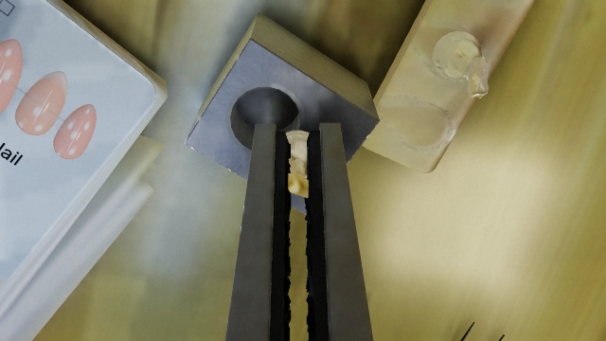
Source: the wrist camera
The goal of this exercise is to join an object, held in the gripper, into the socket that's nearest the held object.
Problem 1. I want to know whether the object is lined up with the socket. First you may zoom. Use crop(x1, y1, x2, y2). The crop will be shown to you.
crop(180, 50, 380, 250)
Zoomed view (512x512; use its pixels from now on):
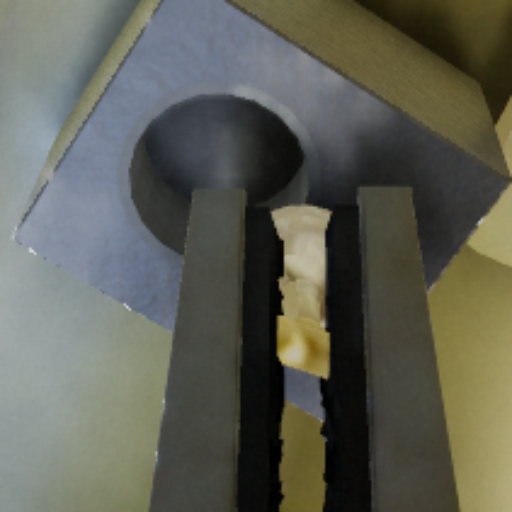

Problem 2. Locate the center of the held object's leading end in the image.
(301, 270)

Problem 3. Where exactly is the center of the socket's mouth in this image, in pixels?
(219, 180)

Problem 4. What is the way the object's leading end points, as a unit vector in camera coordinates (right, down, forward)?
[-0.01, -0.30, 0.95]

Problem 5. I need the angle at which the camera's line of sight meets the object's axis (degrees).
16

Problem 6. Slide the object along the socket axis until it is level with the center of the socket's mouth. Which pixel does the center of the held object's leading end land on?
(301, 267)

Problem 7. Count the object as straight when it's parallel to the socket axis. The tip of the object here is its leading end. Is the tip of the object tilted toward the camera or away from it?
away

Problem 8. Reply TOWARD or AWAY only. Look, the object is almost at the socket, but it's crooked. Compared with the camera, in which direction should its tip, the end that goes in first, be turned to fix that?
TOWARD

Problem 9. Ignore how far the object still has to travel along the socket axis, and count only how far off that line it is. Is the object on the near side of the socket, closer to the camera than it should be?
No
